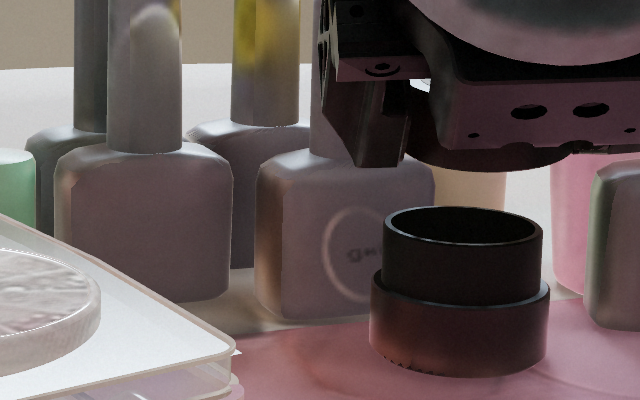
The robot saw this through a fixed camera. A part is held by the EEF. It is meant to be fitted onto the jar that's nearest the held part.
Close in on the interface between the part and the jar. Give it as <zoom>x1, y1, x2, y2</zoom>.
<zoom>290, 20, 640, 370</zoom>
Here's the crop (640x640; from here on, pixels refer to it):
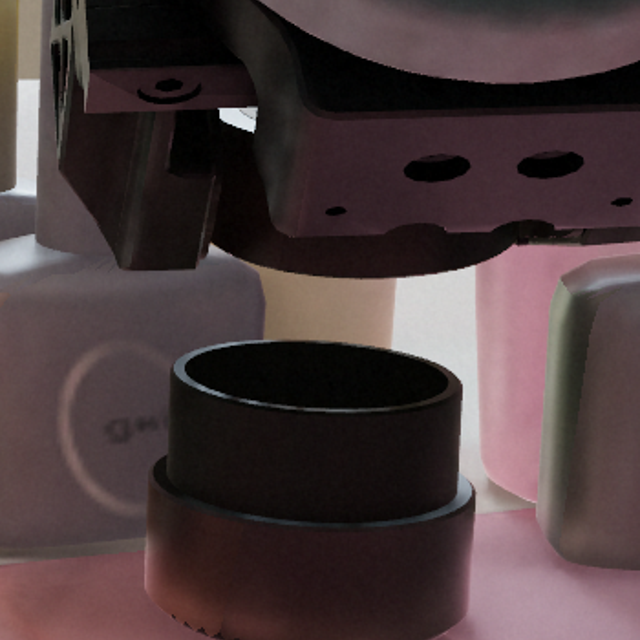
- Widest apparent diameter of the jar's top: 293 px
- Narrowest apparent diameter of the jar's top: 74 px
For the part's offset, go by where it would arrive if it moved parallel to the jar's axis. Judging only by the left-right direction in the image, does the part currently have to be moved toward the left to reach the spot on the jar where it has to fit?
Yes
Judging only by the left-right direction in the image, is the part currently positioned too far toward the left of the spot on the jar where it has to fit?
No
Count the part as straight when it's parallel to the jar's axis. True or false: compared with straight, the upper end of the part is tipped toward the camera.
True
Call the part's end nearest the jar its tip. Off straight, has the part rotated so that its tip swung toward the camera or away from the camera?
Away from the camera
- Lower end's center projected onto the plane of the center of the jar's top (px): (353, 331)
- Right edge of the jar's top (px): (464, 382)
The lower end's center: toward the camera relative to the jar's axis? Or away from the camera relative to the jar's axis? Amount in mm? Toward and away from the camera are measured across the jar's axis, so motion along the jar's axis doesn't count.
Away, 21 mm
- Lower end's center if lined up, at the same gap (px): (322, 266)
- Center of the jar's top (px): (316, 373)
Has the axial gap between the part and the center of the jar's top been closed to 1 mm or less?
No
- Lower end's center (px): (360, 230)
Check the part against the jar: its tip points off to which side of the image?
Right
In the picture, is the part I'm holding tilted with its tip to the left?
No
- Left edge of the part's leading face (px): (202, 227)
